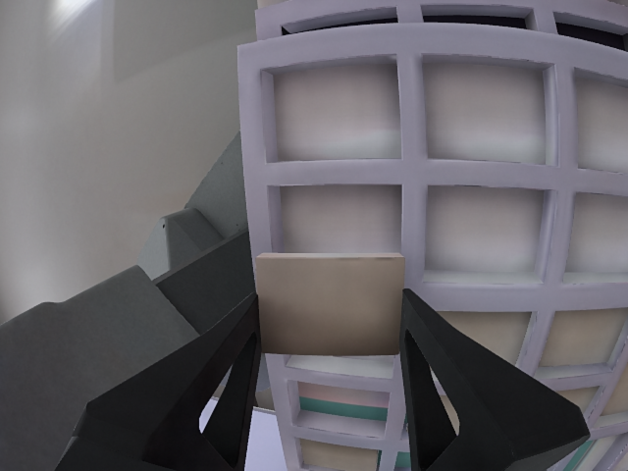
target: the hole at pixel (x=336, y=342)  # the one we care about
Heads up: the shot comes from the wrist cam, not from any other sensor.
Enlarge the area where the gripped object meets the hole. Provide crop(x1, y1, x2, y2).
crop(190, 101, 560, 471)
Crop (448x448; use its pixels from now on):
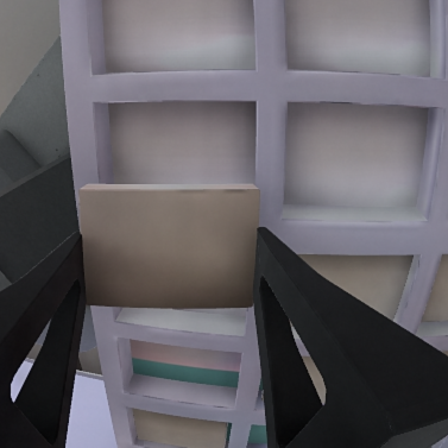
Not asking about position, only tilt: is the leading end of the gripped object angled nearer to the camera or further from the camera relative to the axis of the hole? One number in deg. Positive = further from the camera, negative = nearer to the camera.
+14
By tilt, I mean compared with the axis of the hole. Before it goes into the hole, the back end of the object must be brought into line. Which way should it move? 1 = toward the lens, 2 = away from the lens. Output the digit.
2
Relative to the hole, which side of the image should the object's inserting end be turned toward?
Right
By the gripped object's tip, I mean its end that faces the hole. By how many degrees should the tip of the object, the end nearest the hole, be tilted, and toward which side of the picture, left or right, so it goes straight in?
8° to the right
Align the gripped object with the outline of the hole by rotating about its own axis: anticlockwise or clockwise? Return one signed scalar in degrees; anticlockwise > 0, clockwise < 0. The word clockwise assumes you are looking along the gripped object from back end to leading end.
+1
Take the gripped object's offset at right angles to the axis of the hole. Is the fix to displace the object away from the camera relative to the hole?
Yes
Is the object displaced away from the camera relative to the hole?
No
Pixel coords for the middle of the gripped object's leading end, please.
(169, 242)
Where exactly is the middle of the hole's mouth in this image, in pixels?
(176, 291)
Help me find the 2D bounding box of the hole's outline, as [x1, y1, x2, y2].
[105, 240, 252, 337]
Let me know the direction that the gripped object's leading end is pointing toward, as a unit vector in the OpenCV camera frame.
[0.08, -0.10, 0.99]
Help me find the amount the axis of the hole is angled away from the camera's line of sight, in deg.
38
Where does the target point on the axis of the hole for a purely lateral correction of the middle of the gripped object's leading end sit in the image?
(165, 319)
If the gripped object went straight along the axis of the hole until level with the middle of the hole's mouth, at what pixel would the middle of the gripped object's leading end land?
(181, 219)
